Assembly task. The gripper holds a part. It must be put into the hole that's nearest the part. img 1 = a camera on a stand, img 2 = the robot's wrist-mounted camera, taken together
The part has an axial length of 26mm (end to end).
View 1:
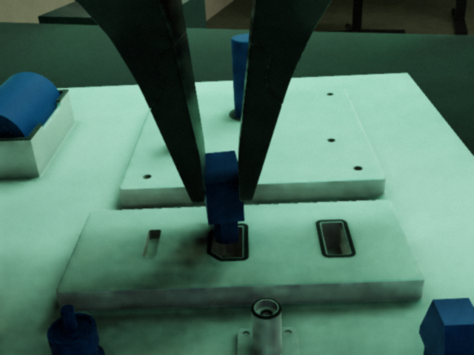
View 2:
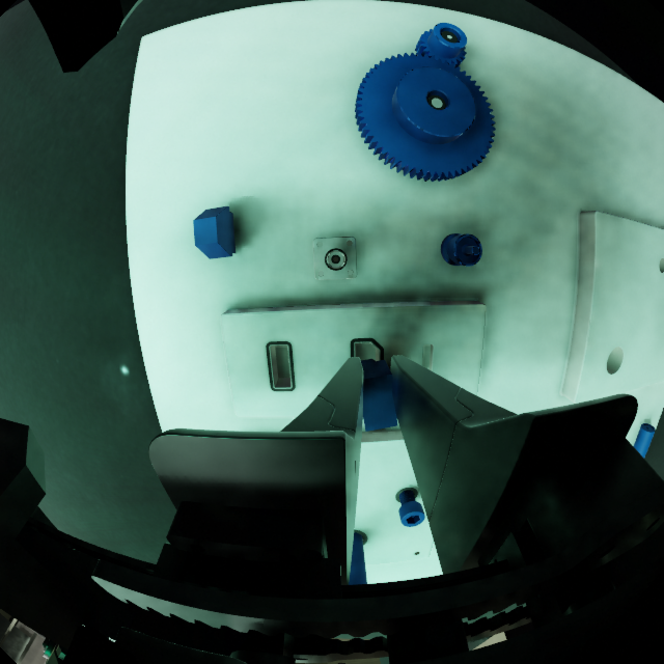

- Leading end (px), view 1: (224, 230)
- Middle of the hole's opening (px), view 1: (227, 241)
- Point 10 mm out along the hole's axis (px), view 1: (226, 217)
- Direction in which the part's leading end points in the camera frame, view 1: [0.04, 0.87, 0.50]
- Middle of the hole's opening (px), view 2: (367, 363)
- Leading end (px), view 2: (370, 377)
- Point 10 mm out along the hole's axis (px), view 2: (370, 372)
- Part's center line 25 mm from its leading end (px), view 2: (378, 402)
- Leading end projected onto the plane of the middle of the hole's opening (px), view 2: (370, 376)
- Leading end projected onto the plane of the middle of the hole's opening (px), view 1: (224, 232)

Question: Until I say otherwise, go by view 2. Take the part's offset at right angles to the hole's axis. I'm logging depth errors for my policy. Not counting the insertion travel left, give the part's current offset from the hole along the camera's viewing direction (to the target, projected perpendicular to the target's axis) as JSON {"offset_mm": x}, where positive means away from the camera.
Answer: {"offset_mm": 6}
